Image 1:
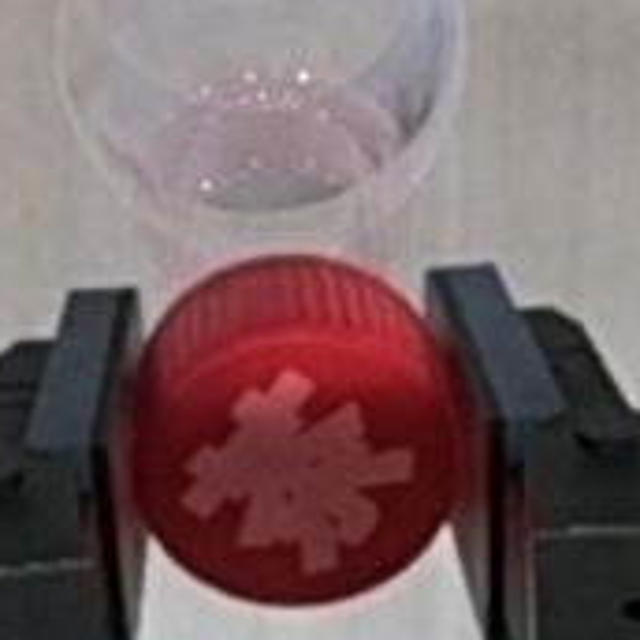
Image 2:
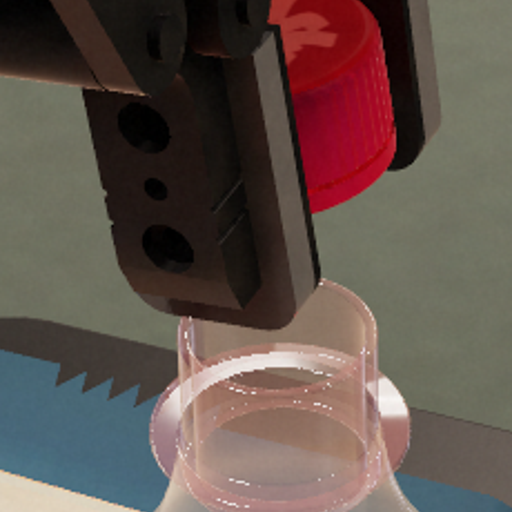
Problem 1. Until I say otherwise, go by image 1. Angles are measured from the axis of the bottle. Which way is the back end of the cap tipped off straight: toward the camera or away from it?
The back end is tipped toward the camera.

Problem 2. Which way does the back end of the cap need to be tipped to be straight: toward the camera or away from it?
The back end needs to be tipped away from the camera.

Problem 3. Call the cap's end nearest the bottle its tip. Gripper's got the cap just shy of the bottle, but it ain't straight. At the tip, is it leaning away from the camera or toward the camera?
Away
